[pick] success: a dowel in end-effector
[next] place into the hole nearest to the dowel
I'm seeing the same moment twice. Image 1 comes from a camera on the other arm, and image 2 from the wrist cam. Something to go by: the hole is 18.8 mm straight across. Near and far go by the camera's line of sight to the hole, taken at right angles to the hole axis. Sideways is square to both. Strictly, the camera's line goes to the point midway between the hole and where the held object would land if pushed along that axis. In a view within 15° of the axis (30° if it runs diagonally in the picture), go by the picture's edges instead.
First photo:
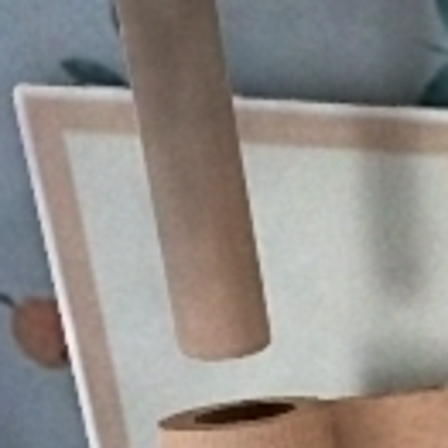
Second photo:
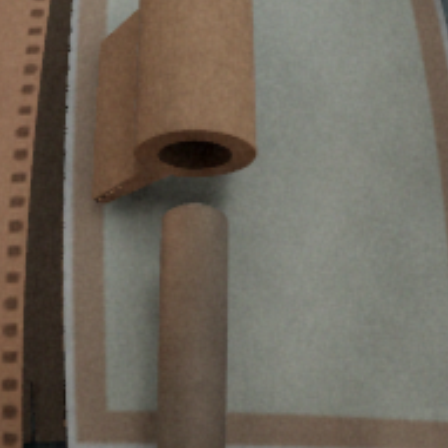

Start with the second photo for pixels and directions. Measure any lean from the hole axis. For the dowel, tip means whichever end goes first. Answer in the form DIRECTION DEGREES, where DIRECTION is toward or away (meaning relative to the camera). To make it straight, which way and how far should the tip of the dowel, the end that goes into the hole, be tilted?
toward 2
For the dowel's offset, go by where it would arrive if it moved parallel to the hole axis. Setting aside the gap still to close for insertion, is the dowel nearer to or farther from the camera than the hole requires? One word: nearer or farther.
nearer
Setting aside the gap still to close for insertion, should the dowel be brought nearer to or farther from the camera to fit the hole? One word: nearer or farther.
farther
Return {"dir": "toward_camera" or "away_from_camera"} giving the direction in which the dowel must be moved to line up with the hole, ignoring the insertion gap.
{"dir": "away_from_camera"}
